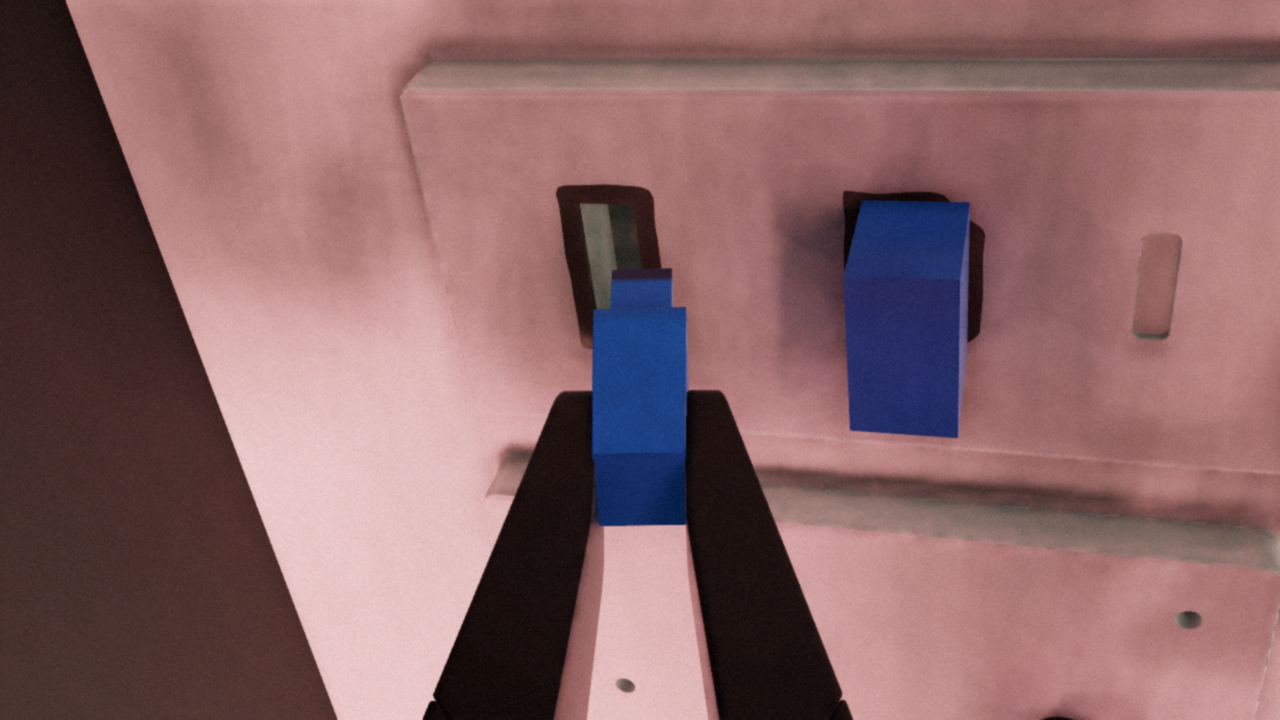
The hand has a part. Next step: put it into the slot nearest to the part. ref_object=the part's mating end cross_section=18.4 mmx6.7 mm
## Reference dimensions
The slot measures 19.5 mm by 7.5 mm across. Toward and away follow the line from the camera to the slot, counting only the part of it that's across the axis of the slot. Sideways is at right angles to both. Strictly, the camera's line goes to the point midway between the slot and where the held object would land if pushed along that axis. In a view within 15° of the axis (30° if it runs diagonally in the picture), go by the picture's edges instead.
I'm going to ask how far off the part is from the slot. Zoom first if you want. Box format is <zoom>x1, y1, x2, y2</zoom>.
<zoom>410, 100, 870, 560</zoom>
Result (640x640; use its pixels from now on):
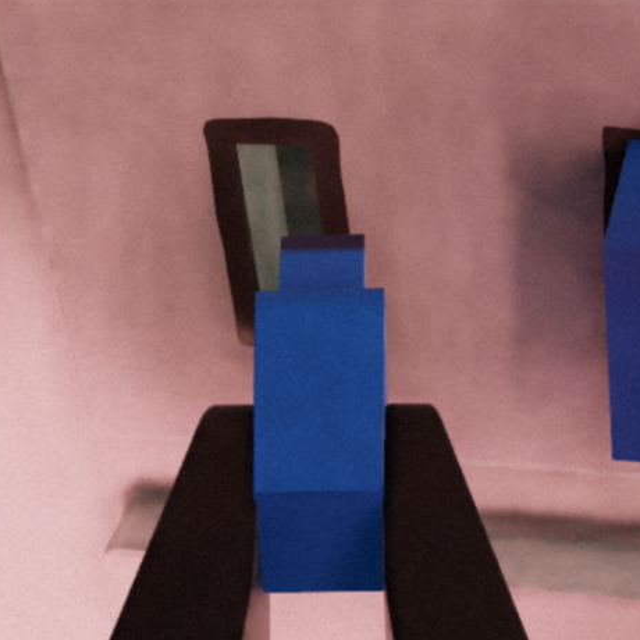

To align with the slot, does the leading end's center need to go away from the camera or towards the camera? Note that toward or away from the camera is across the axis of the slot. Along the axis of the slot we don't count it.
Away

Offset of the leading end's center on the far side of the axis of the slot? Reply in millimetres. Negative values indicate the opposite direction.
-5.9

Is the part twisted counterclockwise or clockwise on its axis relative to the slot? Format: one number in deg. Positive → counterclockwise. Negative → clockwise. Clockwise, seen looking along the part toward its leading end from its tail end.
-4

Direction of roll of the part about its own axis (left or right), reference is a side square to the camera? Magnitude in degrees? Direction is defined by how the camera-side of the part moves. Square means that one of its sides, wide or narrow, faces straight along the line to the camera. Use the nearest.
Left, 4 degrees

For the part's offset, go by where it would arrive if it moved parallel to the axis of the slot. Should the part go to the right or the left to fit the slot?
It should go to the left.

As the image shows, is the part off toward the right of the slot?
Yes

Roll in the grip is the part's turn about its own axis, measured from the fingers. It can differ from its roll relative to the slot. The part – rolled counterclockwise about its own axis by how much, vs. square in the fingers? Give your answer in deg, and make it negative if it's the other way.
+1

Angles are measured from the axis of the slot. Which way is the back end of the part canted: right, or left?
It's canted right.

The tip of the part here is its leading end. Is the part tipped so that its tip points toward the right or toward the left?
Its tip points toward the left.
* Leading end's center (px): (328, 329)
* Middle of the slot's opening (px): (285, 238)
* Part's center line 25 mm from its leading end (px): (322, 534)
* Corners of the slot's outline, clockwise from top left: (231, 142), (312, 145), (336, 328), (260, 323)
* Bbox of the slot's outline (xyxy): [231, 142, 336, 328]
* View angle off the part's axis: 36 degrees
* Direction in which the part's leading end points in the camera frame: [0.02, -0.60, 0.80]
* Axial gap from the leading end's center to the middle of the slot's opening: 16.6 mm
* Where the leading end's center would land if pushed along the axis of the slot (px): (377, 224)
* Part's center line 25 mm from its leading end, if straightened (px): (236, 526)
